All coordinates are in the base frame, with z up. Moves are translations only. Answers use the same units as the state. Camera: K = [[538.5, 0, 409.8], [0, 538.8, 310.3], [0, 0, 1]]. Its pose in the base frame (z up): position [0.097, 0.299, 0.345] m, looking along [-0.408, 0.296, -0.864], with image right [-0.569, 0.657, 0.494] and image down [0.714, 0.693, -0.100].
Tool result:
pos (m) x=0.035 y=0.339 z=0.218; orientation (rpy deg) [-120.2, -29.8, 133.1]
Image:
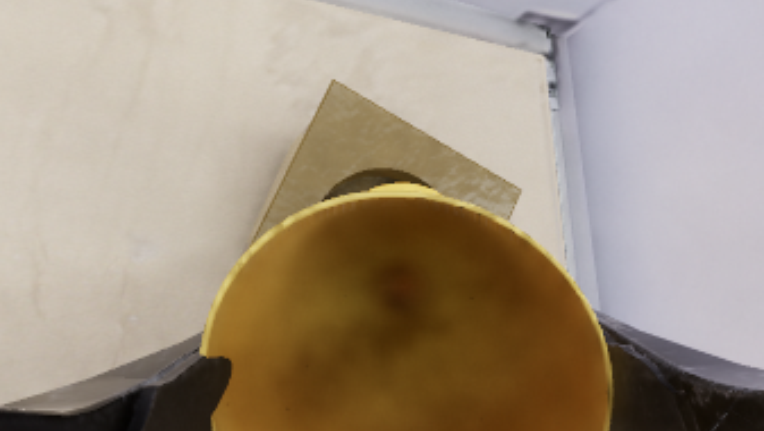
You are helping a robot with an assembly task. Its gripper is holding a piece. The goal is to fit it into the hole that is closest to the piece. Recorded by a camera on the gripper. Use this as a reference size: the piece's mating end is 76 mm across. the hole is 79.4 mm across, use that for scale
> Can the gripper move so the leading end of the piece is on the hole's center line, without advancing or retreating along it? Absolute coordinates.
x=0.033 y=0.329 z=0.218
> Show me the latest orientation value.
[-120.2, -29.8, 133.1]
